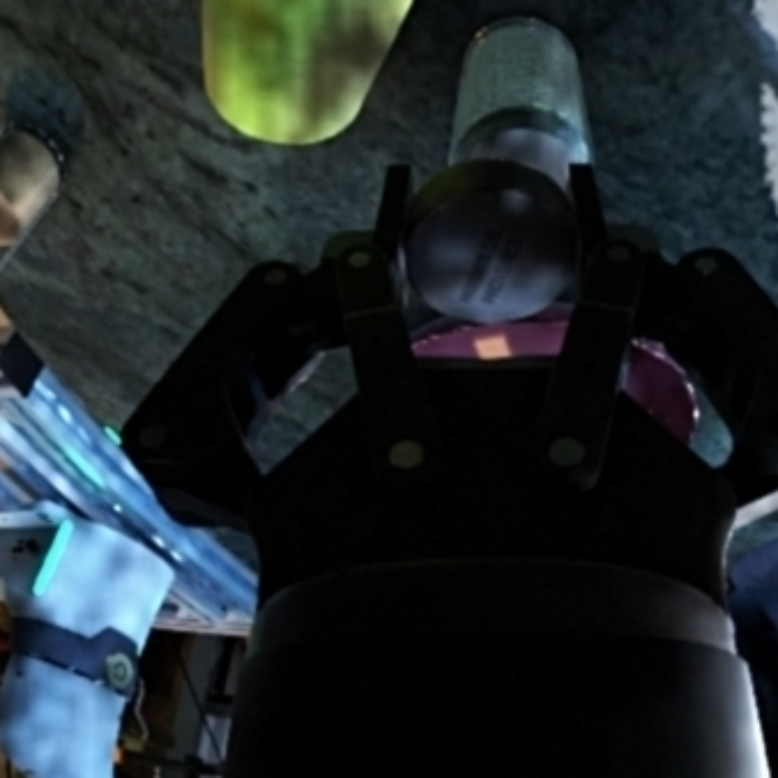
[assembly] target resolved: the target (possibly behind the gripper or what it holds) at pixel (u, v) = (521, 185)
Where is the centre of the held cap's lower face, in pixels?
(489, 227)

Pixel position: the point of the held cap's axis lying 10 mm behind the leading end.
(490, 251)

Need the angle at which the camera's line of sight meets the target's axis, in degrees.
35°

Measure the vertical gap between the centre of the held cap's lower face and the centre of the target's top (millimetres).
22.4 mm

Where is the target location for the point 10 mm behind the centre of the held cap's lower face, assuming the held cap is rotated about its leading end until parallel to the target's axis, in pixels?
(488, 251)

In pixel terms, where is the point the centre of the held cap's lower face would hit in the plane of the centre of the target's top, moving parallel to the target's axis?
(492, 179)

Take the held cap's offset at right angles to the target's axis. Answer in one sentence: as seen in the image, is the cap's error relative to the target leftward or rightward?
Its error is leftward.

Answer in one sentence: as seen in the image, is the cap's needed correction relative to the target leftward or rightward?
Its needed correction is rightward.

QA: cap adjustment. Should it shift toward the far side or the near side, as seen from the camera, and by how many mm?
Far side, 1.7 mm

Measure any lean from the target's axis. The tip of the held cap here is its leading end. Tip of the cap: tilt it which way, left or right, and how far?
3° to the right

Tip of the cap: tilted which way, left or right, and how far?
3° to the left

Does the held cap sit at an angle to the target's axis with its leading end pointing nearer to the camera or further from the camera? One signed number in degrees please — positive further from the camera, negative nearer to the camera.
0
